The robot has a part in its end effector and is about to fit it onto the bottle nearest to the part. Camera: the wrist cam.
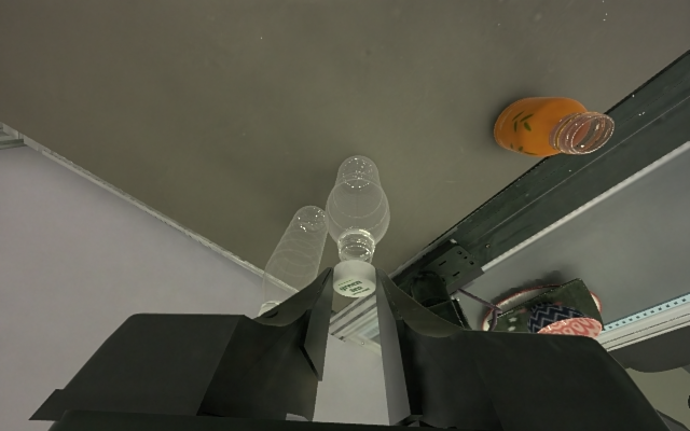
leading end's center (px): (354,271)
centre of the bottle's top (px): (355,257)
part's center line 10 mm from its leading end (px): (354,284)
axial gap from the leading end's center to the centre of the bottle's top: 12.3 mm
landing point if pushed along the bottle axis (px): (354,260)

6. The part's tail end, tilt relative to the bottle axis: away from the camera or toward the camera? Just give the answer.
away

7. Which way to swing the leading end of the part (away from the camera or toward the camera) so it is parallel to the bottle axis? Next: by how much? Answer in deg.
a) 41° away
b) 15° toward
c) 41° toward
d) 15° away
d
